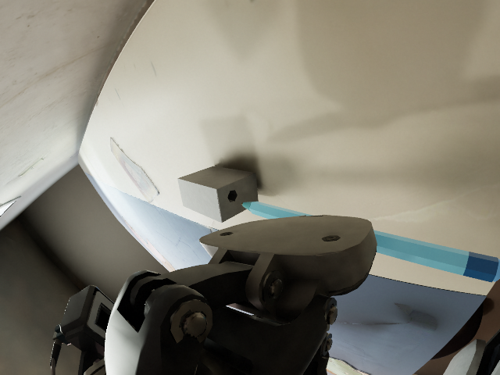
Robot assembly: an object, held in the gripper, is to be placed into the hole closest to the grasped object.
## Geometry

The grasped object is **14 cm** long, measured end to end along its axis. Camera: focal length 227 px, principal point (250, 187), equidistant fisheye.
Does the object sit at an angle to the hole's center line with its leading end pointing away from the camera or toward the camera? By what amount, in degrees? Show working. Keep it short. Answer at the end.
Leading end at (241, 203)
50 mm back along its center line: (299, 220)
If it were straight, that would be at (309, 223)
The difference has a component of 8.8 px toward the camera
At about 0.86 px/mm, that's 8.8 / 0.86 = 10.2 mm
Its back end leans asin(10.2 / 50) = 12° that way, so its leading end points away from the camera
Answer: away, 12°
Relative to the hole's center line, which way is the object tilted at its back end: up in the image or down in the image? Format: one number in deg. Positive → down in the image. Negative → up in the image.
0
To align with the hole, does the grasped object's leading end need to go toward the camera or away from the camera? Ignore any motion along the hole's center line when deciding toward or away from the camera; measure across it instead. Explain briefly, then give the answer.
Leading end at (241, 203), hole at (232, 196)
Gap along the axis ≈ 11.4 mm
Pushed straight in, it lands at (229, 199)
Its miss has a component of 1.9 px toward the camera
Scale that way ≈ 1.04 px/mm
Offset = 1.9 / 1.04 = 1.8 mm
Answer: away
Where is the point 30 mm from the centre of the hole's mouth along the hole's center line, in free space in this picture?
(266, 205)
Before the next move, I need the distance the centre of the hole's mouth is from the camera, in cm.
15.6 cm
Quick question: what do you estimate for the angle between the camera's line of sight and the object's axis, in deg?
36°
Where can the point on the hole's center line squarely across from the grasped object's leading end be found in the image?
(244, 199)
